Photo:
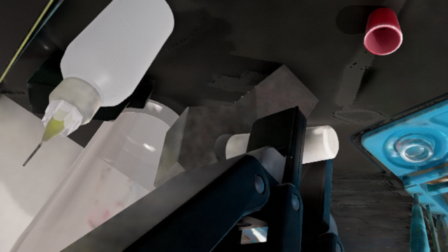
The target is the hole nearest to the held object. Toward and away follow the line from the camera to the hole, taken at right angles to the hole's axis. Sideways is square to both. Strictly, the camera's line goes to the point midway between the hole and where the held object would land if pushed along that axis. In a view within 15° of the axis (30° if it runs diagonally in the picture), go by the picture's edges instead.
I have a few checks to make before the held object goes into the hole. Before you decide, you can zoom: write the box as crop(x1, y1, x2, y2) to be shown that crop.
crop(200, 22, 430, 252)
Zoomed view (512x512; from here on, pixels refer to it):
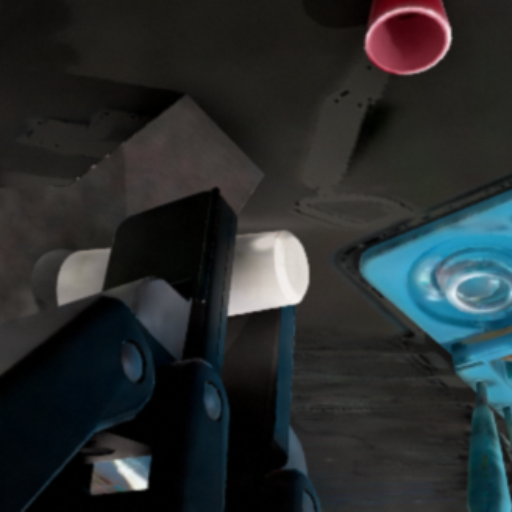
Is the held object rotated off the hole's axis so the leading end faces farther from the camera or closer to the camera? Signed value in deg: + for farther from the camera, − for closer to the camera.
-4.9
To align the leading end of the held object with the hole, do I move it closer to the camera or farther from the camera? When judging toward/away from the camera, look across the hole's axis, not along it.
Farther
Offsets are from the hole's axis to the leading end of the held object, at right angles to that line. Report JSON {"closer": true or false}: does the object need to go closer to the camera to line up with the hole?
{"closer": false}
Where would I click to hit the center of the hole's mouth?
x=76, y=294
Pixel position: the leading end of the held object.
x=83, y=295
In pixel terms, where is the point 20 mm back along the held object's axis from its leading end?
x=170, y=284
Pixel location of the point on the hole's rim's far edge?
x=104, y=271
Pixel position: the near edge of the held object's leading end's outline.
x=60, y=317
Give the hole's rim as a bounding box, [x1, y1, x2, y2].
[31, 249, 119, 341]
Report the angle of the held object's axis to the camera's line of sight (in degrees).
53.0
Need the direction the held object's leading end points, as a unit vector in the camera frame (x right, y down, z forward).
[-0.77, 0.16, 0.62]
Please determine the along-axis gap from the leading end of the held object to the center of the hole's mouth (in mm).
4
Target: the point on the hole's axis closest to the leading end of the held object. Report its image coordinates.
x=87, y=285
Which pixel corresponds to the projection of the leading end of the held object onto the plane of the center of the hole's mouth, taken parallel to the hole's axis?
x=72, y=305
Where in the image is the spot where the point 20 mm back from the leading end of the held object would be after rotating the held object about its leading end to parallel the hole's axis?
x=141, y=247
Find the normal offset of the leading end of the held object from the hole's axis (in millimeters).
3
